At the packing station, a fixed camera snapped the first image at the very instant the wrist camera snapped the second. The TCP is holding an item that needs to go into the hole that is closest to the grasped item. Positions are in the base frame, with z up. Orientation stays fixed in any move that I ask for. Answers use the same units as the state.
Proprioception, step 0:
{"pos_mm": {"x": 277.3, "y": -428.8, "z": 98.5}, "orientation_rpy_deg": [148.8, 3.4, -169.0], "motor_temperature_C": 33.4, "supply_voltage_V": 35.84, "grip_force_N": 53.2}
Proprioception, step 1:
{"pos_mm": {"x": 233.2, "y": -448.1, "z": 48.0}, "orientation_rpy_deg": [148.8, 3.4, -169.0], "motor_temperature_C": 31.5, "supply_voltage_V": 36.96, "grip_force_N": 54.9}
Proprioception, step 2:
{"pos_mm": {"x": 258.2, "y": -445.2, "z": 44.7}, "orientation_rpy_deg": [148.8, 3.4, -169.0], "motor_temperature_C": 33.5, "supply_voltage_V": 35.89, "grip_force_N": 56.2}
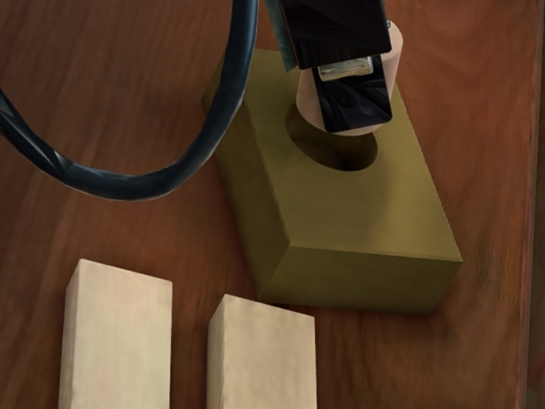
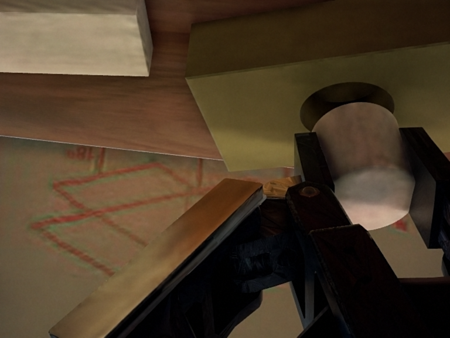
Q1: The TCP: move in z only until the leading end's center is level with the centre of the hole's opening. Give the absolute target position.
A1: {"x": 258.2, "y": -445.2, "z": 34.3}
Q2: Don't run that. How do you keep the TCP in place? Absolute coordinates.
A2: {"x": 258.2, "y": -445.2, "z": 44.7}
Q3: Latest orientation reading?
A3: [148.8, 3.4, -169.0]
